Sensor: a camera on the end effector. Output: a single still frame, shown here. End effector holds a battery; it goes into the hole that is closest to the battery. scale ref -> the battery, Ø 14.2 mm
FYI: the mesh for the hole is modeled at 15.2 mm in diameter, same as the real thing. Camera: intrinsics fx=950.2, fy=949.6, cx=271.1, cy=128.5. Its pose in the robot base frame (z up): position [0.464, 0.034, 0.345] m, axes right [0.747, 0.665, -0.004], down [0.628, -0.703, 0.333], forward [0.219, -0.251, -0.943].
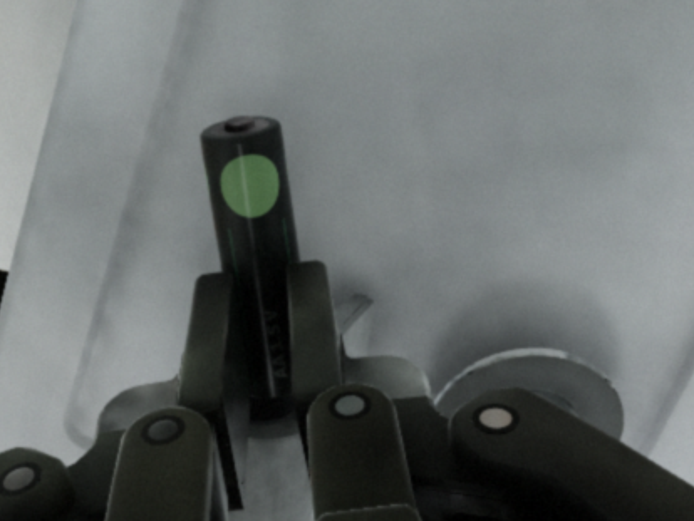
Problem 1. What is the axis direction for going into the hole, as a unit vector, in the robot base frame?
[0.59, -0.81, 0.00]
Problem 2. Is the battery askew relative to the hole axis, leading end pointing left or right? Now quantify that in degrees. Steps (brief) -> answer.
Leading end at (278,380)
50 mm back along its center line: (239,123)
If it were straight, that would be at (307,127)
The difference has a component of 68.8 px left
At about 5.91 px/mm, that's 68.8 / 5.91 = 11.6 mm
Its back end leans asin(11.6 / 50) = 13° that way, so its leading end points right
Answer: 13 degrees right
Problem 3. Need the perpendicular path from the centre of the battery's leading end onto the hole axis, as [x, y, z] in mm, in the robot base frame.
[-2.9, -2.1, 0.2]
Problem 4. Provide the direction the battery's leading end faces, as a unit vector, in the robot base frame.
[0.76, -0.65, 0.06]
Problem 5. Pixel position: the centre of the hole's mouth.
(257,395)
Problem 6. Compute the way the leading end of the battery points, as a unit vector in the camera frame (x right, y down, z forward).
[0.14, 0.95, 0.27]
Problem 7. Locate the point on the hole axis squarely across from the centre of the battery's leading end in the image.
(259,379)
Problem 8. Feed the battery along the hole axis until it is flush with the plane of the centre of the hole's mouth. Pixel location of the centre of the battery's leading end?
(277,396)
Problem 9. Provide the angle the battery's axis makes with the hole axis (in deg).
14
